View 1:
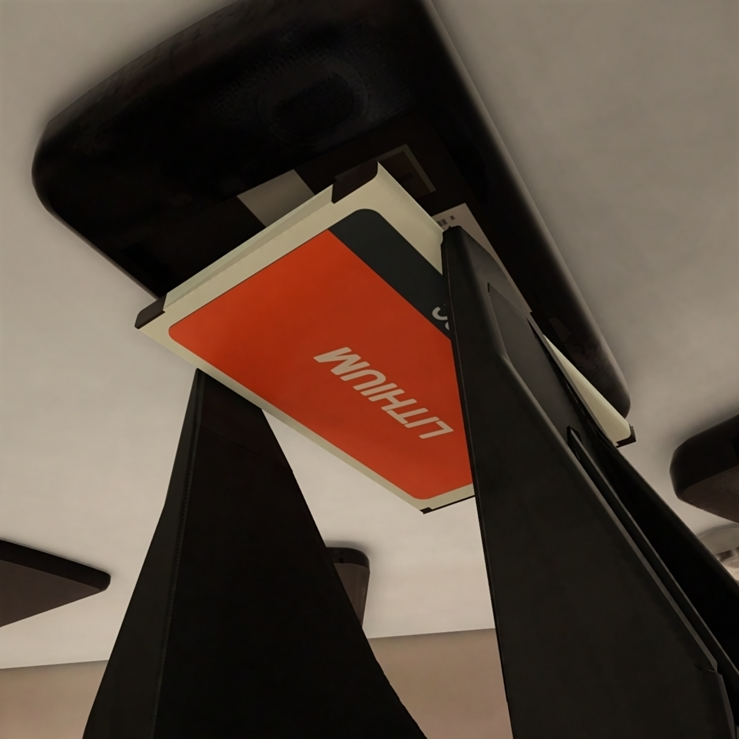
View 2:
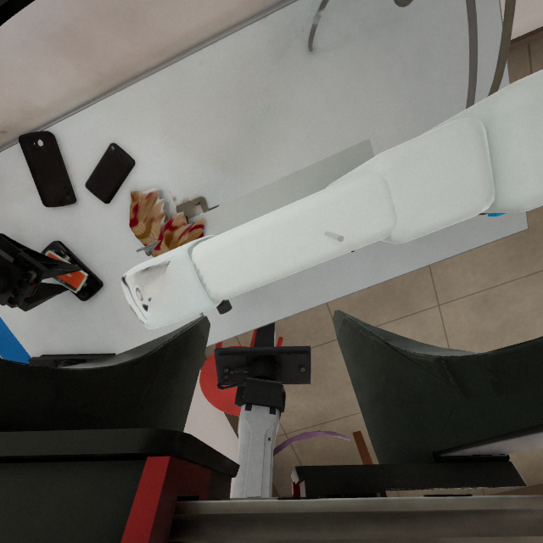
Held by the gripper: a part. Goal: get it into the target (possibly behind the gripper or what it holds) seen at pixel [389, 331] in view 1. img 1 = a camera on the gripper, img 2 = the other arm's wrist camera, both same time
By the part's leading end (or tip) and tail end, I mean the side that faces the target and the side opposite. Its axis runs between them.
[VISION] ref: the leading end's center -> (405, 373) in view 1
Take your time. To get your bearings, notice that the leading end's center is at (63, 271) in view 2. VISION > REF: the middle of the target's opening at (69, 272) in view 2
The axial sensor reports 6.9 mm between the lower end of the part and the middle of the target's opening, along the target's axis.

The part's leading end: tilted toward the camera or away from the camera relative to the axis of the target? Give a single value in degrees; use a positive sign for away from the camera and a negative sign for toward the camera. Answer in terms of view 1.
4

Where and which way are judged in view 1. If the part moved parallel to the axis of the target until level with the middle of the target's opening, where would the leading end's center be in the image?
(403, 345)

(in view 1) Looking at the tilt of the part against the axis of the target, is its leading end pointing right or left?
Right

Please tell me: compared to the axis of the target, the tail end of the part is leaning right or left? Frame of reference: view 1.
Left

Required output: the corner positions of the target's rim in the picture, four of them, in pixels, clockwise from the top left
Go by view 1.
(116, 249), (423, 104), (594, 393), (369, 457)

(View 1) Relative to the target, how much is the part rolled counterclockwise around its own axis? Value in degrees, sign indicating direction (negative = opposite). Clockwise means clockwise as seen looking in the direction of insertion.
10

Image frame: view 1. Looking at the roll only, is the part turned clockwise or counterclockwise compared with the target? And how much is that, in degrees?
Counterclockwise, 10 degrees

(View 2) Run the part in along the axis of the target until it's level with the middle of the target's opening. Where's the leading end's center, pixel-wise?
(66, 271)

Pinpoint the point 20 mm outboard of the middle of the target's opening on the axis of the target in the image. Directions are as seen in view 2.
(59, 275)

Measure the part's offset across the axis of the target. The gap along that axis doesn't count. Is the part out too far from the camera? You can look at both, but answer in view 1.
Yes

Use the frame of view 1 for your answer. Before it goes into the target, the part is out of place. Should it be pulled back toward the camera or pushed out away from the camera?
Pulled back

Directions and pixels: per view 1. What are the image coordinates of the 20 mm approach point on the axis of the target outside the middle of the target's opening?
(393, 419)

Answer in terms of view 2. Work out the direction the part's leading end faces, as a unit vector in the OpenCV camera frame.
[-0.04, -0.31, 0.95]

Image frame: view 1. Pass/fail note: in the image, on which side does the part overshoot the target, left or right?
Right

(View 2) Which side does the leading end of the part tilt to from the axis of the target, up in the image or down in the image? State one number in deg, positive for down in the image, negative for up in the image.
-4

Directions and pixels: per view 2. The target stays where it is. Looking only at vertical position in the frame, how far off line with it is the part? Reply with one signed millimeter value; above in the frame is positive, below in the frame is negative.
+5 mm
